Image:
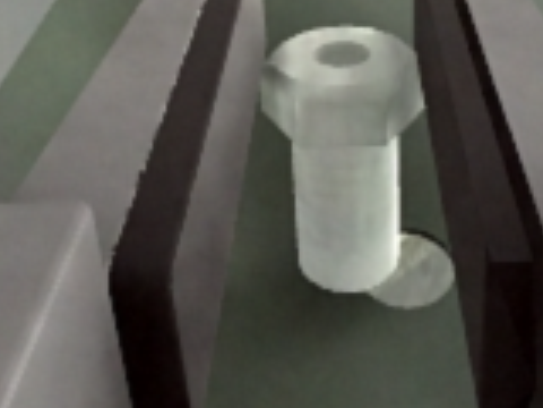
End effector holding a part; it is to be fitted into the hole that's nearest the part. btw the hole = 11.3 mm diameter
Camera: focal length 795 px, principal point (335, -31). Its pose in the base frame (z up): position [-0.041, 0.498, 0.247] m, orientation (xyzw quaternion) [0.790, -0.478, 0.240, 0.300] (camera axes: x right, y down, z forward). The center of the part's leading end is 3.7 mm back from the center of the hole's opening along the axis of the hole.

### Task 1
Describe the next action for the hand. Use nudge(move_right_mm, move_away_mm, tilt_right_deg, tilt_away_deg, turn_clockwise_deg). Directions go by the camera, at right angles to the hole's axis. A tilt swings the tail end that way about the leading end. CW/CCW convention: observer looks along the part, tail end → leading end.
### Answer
nudge(6.3, 2.5, 0, -9, 0)
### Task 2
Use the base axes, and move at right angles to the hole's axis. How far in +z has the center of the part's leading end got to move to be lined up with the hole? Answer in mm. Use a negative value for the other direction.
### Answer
2.6
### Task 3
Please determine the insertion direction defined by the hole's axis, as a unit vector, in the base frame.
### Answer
[-0.73, -0.67, -0.10]
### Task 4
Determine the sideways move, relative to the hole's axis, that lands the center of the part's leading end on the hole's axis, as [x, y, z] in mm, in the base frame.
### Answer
[4.1, -4.8, 2.6]
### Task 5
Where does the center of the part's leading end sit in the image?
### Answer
(348, 260)
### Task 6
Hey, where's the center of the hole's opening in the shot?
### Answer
(405, 266)
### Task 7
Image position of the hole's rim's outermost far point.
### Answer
(403, 228)
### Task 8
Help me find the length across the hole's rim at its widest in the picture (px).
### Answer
100 px
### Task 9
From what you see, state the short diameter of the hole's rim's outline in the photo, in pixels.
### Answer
79 px
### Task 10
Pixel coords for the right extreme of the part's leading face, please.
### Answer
(399, 260)
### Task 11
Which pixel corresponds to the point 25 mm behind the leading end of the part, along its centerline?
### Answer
(341, 53)
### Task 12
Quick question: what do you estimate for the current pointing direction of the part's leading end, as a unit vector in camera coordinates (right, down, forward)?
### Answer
[0.03, 0.94, 0.33]
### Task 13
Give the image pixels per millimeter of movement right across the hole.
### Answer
8.8
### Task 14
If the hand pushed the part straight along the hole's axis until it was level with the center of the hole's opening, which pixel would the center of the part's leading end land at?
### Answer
(349, 284)
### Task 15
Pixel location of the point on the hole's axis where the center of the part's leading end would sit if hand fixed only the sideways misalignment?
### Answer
(405, 242)
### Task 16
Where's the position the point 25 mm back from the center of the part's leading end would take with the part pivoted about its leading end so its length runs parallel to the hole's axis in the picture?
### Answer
(342, 74)
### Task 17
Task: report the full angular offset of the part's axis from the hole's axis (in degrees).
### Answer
9 deg
